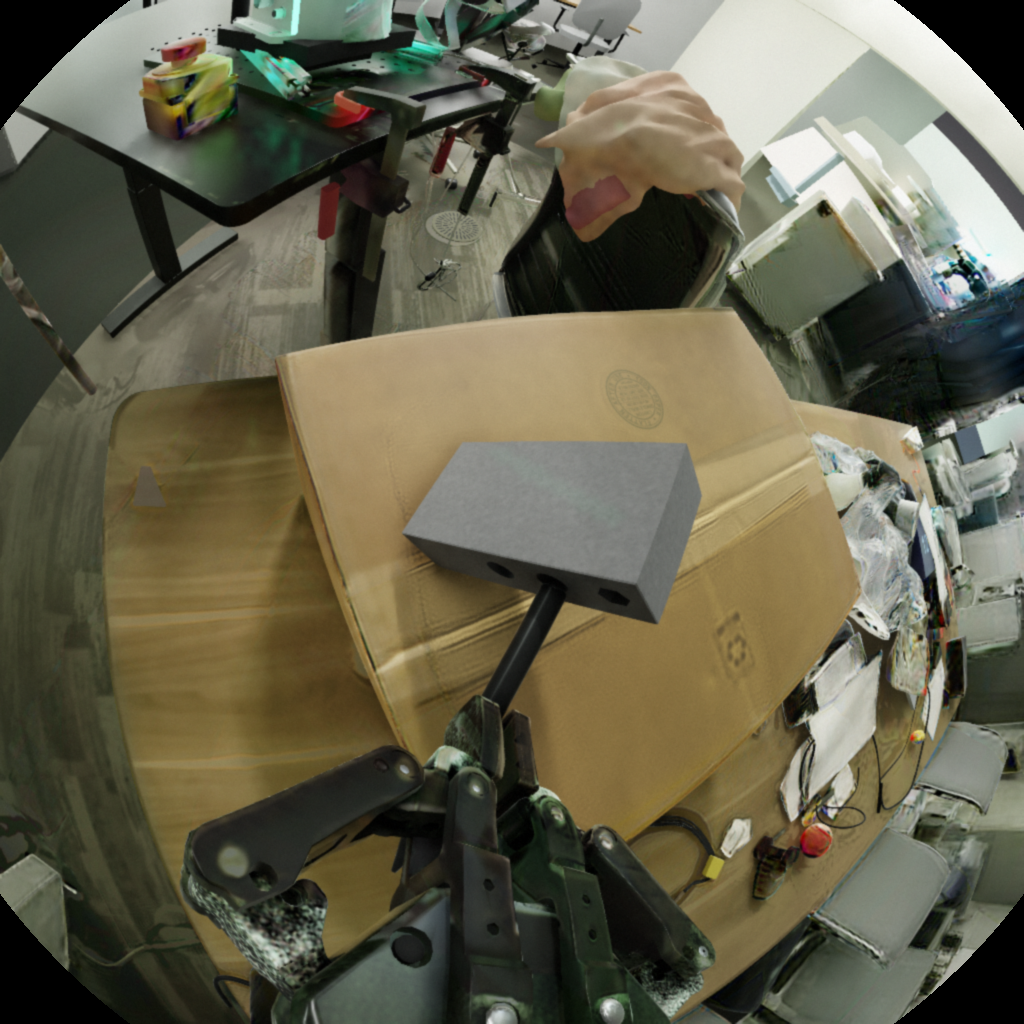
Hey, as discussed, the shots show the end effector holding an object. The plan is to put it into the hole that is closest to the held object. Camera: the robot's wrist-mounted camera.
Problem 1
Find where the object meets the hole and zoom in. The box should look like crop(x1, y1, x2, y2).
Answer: crop(440, 530, 600, 690)
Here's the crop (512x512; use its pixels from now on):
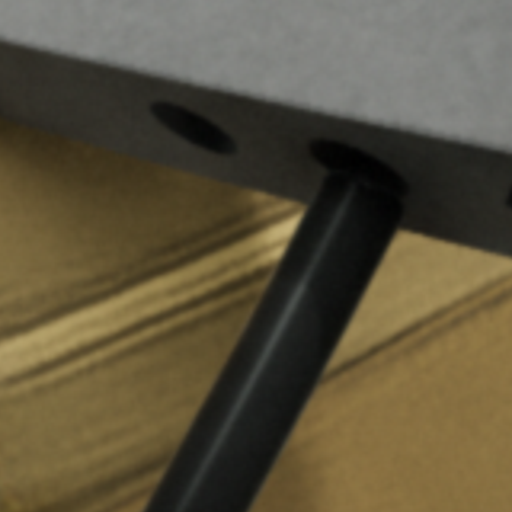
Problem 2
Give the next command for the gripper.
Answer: Tilt the object's tail end 3° toward the viewer, pivoting on its leading end. Move the object 2.0 mm to the left and 1.6 mm toward the viewer. Then guide it straight in.
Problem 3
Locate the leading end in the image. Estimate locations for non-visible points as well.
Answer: (369, 185)
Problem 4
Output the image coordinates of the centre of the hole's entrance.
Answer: (358, 169)
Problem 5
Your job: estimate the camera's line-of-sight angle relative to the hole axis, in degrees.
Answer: 72
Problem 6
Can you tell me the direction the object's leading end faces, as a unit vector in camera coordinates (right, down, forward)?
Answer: [0.47, -0.81, 0.34]
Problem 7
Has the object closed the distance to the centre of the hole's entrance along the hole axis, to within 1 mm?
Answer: Yes
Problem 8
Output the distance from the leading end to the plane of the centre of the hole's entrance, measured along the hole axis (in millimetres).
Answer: 0.7
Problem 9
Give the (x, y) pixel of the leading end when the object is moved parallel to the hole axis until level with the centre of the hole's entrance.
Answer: (372, 180)
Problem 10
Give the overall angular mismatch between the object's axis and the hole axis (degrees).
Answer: 4
